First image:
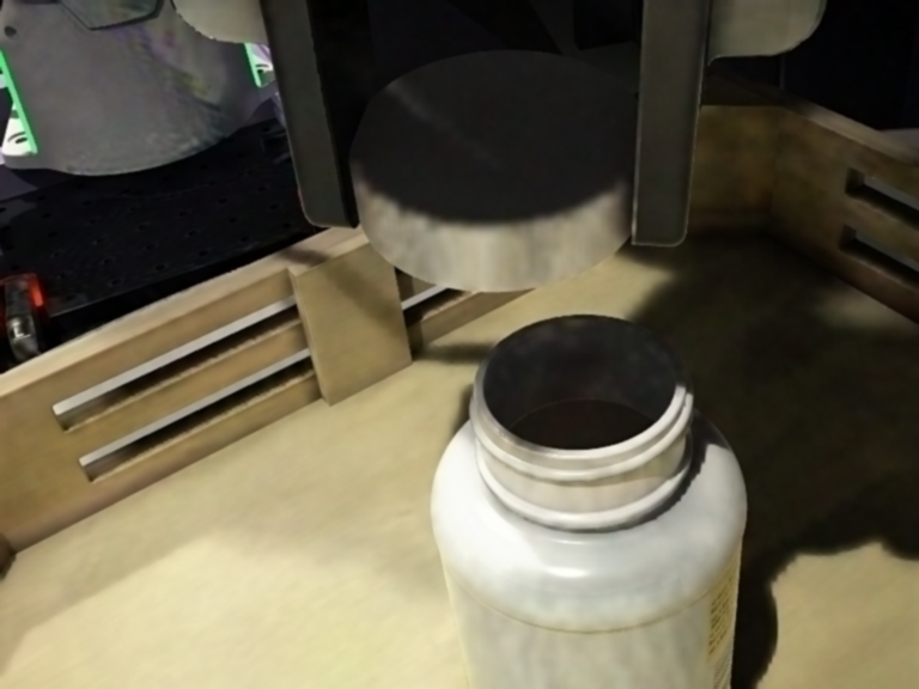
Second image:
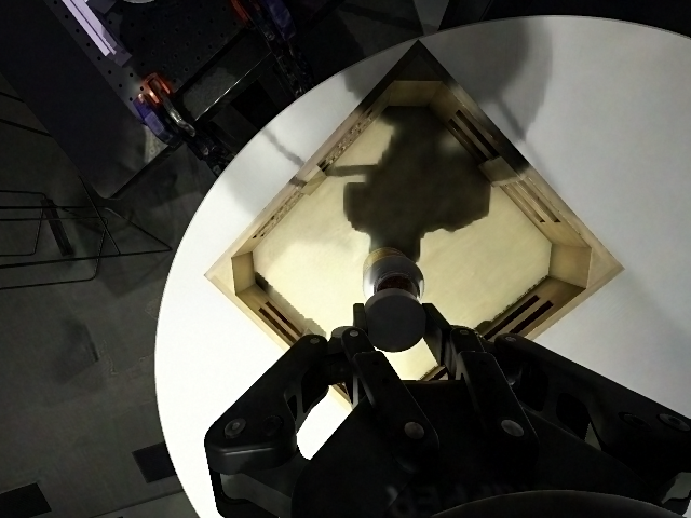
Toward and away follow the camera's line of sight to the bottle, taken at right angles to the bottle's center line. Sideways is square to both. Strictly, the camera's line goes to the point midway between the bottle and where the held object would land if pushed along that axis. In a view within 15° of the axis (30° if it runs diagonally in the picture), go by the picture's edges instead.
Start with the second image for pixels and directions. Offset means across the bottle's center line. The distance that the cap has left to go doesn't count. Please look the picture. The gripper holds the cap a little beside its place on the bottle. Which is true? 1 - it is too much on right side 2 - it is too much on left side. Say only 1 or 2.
2
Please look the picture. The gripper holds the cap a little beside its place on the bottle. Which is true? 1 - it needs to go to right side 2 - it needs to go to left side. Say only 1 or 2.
1
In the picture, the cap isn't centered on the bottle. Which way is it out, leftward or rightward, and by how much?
Leftward, 9.5 mm
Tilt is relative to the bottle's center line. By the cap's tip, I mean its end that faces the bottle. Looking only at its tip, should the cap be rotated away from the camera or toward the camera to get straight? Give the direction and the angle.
Away from the camera, 6.6°
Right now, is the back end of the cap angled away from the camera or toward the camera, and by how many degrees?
Away from the camera, 6.6 degrees
